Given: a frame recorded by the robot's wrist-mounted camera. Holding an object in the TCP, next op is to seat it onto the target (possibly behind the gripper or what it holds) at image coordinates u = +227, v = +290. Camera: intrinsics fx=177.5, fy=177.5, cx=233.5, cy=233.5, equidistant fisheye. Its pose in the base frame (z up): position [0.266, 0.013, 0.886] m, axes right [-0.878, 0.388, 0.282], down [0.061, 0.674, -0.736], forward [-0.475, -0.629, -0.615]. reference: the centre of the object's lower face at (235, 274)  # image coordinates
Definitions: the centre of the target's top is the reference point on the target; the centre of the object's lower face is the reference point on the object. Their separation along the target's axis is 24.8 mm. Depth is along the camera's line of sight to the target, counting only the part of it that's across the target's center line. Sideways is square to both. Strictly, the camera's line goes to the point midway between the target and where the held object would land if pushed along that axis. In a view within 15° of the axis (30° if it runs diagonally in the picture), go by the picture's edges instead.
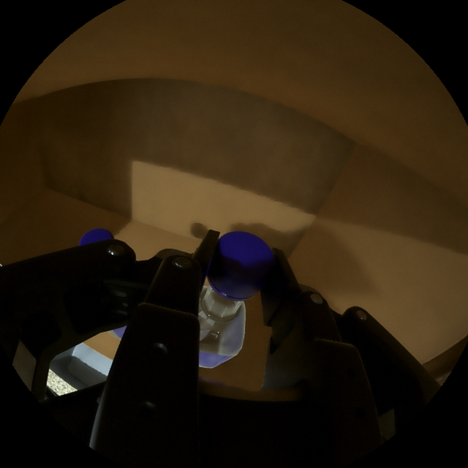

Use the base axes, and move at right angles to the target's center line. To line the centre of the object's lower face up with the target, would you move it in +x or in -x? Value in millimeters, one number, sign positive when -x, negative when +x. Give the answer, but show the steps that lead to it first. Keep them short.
Move right ≈ 0.1 mm, along [-0.71, 0.71, 0.00]
Move away from the camera ≈ 5.6 mm, along [-0.71, -0.71, 0.00]
x: 0.1 × -0.71 + 5.6 × -0.71 = -4.0 mm
Answer: 4.0
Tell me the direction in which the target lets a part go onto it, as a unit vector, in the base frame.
[0.00, 0.00, -1.00]
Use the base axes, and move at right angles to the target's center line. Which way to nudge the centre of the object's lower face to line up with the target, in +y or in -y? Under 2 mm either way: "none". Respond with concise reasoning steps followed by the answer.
Move right ≈ 0.1 mm, along [-0.71, 0.71, 0.00]
Move away from the camera ≈ 5.6 mm, along [-0.71, -0.71, 0.00]
y: 0.1 × 0.71 + 5.6 × -0.71 = -3.9 mm
Answer: -y
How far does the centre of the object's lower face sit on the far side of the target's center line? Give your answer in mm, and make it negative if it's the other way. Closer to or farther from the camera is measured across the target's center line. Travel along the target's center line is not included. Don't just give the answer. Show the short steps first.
Bottom at (235, 274), target at (227, 290)
Gap along the axis ≈ 24.8 mm
Pushed straight on, it lands at (224, 296)
Its miss has a component of 7.1 px towards the camera
Scale that way ≈ 1.28 px/mm
Offset = 7.1 / 1.28 = 5.5 mm
Answer: -5.5
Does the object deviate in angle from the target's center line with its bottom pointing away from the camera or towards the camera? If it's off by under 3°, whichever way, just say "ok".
away
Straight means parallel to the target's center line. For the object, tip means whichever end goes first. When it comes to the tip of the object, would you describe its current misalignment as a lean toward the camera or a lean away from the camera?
Away
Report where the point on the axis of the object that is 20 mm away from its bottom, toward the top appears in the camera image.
(247, 252)
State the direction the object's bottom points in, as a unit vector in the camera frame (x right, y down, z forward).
[-0.26, 0.67, 0.70]
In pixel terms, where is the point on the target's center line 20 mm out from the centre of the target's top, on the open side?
(236, 272)
